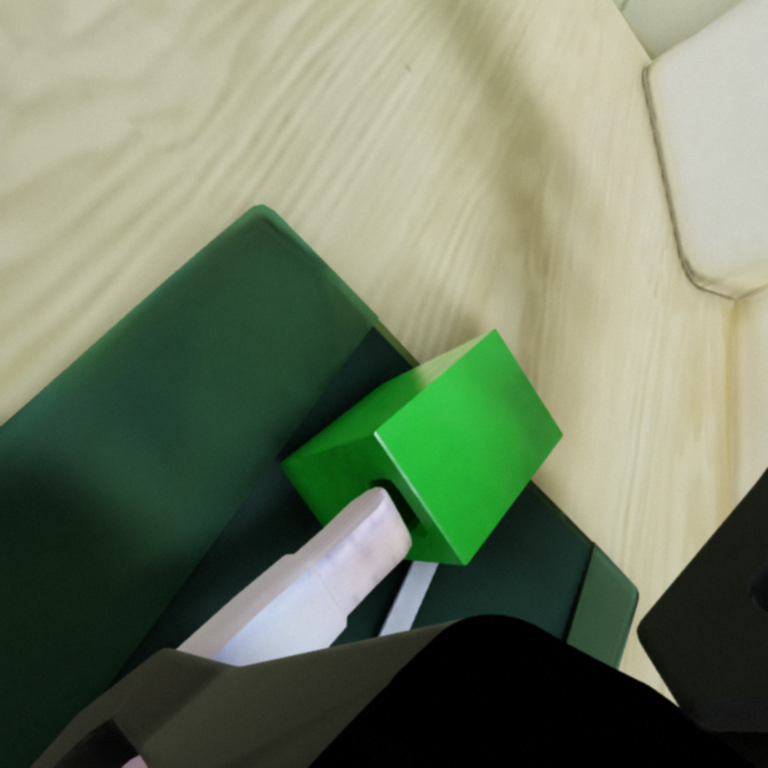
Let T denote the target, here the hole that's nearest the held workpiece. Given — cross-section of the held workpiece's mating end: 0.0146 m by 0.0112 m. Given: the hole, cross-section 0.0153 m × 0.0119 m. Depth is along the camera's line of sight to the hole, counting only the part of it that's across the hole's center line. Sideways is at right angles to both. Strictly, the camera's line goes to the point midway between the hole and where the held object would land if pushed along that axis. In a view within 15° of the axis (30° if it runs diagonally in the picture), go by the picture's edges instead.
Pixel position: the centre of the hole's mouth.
(395, 509)
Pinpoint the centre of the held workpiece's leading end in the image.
(393, 512)
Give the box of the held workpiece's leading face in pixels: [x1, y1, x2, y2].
[369, 485, 418, 541]
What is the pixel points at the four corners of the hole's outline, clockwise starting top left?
(361, 482), (390, 477), (432, 538), (399, 537)
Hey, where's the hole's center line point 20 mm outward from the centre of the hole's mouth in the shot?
(326, 580)
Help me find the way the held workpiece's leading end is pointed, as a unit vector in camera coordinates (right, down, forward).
[0.68, -0.49, 0.55]
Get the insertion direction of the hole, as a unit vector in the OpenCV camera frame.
[0.65, -0.50, 0.57]
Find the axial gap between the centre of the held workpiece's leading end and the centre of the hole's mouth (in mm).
1.9 mm
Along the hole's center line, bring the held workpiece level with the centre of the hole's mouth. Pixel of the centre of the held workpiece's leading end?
(399, 506)
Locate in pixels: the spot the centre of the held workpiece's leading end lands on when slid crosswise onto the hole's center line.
(389, 515)
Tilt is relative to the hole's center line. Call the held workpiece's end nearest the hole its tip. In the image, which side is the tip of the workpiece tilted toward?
Right
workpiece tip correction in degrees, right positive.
-2
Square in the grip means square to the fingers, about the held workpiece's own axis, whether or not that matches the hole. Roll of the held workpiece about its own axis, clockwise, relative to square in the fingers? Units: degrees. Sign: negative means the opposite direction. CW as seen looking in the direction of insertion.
4
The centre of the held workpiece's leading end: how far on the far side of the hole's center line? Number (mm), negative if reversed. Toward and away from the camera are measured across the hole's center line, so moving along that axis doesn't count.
-2.2
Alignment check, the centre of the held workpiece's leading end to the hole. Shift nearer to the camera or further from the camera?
Further
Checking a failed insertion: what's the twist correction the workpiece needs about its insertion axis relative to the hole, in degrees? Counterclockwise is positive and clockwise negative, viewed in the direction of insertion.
10°
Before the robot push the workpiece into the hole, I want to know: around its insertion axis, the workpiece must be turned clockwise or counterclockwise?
Counterclockwise
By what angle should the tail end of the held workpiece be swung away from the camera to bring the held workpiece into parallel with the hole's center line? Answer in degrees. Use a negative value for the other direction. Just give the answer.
-1
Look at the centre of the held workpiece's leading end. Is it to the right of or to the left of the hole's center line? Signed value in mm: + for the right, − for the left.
0.3
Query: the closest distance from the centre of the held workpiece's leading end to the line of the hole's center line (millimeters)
2.2 mm
